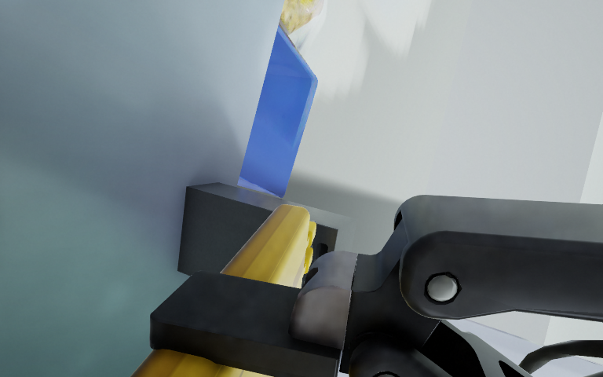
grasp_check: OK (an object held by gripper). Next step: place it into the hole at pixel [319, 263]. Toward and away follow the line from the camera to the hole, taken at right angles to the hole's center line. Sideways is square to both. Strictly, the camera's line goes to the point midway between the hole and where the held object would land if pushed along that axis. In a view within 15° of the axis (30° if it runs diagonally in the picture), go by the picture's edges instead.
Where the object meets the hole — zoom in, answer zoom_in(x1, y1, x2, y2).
zoom_in(200, 160, 350, 310)
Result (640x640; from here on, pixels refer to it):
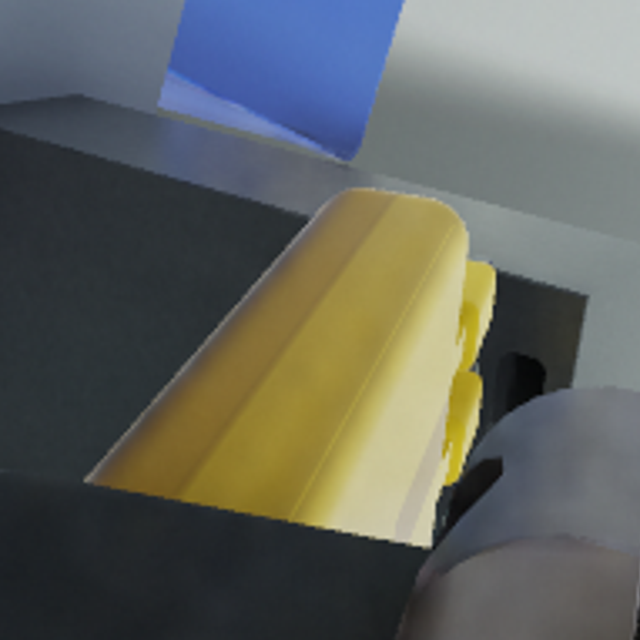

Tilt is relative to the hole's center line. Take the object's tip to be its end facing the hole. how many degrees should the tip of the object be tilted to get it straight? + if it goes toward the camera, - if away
+10°

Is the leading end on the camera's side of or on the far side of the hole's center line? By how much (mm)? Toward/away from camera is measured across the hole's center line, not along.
10.4 mm to the camera's side

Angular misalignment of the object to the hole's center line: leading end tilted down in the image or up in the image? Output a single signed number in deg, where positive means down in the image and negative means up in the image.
-14

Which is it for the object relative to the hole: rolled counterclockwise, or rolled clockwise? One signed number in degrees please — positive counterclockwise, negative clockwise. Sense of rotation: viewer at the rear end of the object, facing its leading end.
+2
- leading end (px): [474, 330]
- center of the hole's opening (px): [509, 440]
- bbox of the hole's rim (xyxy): [471, 347, 548, 532]
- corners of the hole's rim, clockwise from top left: [500, 347], [548, 362], [517, 532], [471, 516]
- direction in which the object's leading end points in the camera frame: [0.17, -0.21, 0.96]
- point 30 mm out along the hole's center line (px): [421, 500]
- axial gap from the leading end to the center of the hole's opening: 11.5 mm
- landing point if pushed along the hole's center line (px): [506, 314]
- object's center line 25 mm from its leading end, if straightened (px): [395, 370]
